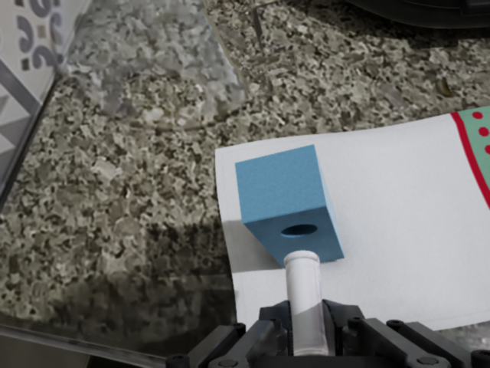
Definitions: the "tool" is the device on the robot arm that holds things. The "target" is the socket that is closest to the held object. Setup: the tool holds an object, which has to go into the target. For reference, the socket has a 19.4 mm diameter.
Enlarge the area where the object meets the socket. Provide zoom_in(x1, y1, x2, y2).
zoom_in(210, 168, 410, 368)
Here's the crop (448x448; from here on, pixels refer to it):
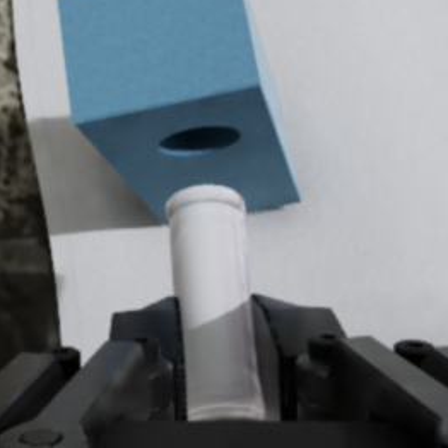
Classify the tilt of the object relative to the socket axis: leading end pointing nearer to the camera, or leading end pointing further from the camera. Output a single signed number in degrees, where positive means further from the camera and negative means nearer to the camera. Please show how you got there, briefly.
If it were straight, the object would be seen about 75° from end-on
It's seen about 62° from end-on
Its tail end leans 75 - 62 = 13° nearer to the camera, so its leading end points further from the camera
=> +13
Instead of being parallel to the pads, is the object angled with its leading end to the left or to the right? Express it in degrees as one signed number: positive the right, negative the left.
-1
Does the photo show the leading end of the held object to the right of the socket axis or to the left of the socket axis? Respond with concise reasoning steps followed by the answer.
Leading end at (204,203), socket at (199,141)
Gap along the axis ≈ 13.0 mm
Pushed straight in, it lands at (195,150)
Its miss has a component of 5.3 px to the left
Scale that way ≈ 4.26 px/mm
Offset = 5.3 / 4.26 = 1.2 mm
=> Left
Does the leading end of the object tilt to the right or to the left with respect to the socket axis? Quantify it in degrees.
Right, 4°
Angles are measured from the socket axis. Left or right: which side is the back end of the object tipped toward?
Left
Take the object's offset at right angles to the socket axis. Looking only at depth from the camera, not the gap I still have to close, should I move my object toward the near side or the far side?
Toward the near side.
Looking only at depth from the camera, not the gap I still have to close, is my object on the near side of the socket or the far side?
It's on the far side.
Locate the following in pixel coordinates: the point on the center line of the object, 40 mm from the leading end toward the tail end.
(219,373)
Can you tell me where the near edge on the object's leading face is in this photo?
(201,183)
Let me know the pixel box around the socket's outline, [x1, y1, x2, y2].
[157, 126, 240, 155]
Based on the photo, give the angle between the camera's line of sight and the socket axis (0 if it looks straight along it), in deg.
72°
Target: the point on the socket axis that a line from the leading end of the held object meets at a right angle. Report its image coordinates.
(208,195)
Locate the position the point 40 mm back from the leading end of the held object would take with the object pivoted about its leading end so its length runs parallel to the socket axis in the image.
(235,382)
